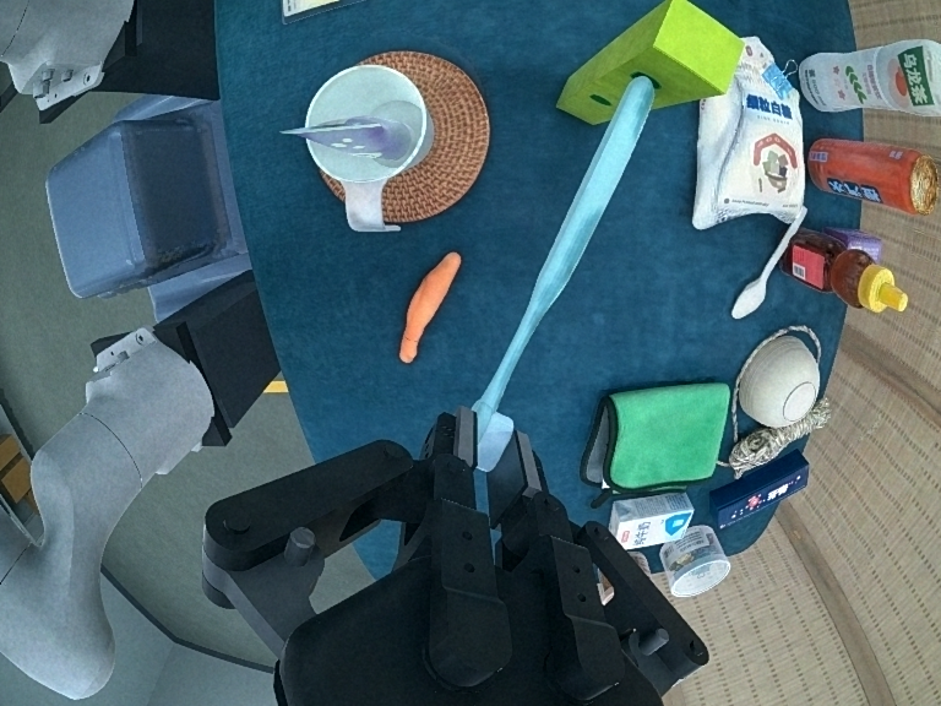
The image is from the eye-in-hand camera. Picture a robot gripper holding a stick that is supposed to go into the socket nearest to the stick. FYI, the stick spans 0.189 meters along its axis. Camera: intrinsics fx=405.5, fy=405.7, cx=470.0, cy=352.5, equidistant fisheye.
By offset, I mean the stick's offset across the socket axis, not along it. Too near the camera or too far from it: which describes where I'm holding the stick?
Too near the camera.
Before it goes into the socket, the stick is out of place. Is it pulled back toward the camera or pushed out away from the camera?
Pulled back
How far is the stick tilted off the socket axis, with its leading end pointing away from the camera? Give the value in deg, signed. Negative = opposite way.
22
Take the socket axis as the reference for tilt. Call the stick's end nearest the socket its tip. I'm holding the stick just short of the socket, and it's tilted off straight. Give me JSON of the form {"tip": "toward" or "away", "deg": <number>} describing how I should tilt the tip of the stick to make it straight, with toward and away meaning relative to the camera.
{"tip": "toward", "deg": 22}
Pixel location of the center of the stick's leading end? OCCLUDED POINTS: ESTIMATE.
x=644, y=81
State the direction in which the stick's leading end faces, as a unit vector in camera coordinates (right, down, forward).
[0.45, -0.89, -0.05]
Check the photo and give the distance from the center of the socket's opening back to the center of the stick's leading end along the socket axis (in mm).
3.4
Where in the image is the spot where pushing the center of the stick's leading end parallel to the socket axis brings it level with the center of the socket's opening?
x=647, y=75
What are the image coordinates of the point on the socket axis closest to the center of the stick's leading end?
x=642, y=85
